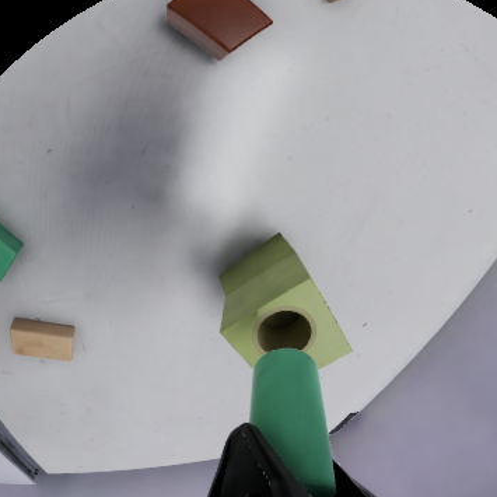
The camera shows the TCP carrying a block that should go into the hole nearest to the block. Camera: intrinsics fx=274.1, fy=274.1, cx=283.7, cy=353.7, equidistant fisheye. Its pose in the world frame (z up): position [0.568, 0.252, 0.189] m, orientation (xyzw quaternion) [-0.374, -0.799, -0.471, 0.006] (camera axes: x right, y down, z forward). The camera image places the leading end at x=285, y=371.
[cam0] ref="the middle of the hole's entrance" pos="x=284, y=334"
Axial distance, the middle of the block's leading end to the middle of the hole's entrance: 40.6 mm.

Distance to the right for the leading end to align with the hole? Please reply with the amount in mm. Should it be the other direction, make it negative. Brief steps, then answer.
Leading end at x=285, y=371, hole at x=284, y=334
Gap along the axis ≈ 40.6 mm
Pushed straight in, it lands at x=277, y=327
Its miss has a component of 5.8 px to the left
Scale that way ≈ 1.67 px/mm
Offset = 5.8 / 1.67 = 3.5 mm
Answer: 3.5
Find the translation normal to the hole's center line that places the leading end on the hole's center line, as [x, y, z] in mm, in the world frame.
[0.6, 6.6, 2.6]
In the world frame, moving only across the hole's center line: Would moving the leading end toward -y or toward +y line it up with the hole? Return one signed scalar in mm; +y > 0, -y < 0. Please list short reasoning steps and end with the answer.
Move to the right ≈ 3.5 mm, along [-0.83, 0.52, 0.21]
Move further from the camera ≈ 6.2 mm, along [0.56, 0.77, 0.31]
y: 3.5 × 0.52 + 6.2 × 0.77 = 6.6 mm
Answer: 6.6
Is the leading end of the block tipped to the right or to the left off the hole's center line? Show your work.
Leading end at x=285, y=371
30 mm back along its center line: x=287, y=423
If it were straight, that would be at x=294, y=420
The difference has a component of 7.7 px to the left
At about 2.54 px/mm, that's 7.7 / 2.54 = 3.0 mm
Its tail end leans asin(3.0 / 30) = 6° that way, so its leading end points to the right
Answer: right
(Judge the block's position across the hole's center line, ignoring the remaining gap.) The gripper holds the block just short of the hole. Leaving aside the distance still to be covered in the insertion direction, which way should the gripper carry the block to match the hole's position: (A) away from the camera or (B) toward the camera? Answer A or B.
A
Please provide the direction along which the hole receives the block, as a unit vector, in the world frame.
[0.00, 0.37, -0.93]
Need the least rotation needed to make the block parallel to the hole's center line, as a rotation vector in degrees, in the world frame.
[-1, -6, -2]
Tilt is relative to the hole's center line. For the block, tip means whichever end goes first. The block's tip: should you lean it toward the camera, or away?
away
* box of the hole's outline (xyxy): [257, 310, 311, 356]
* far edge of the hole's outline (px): x=288, y=356
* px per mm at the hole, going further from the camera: 1.4
